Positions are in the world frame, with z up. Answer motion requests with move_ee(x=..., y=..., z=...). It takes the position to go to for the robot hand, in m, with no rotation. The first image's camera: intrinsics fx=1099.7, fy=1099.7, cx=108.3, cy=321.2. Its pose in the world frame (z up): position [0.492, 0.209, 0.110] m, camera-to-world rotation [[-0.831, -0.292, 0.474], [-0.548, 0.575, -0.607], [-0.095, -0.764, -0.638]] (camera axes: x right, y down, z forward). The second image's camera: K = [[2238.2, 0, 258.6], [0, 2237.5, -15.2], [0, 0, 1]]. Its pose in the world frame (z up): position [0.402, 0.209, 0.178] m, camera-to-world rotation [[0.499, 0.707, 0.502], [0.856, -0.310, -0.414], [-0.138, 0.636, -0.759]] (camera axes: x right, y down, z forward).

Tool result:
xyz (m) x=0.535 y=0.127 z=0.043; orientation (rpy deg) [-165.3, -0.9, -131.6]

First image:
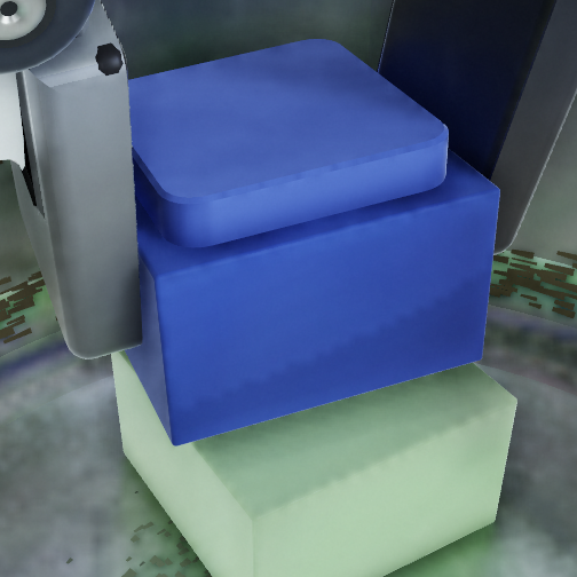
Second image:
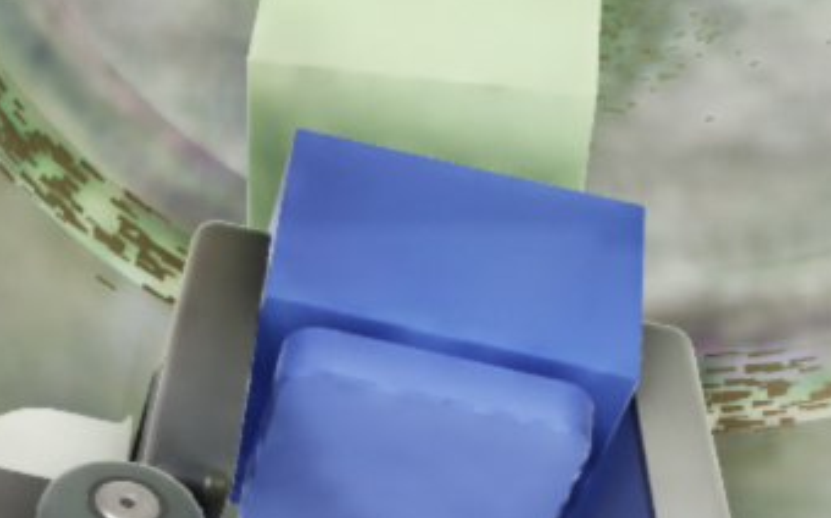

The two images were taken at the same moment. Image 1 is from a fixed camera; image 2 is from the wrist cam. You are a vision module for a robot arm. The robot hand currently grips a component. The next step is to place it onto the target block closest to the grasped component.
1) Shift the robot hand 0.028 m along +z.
move_ee(x=0.535, y=0.127, z=0.071)
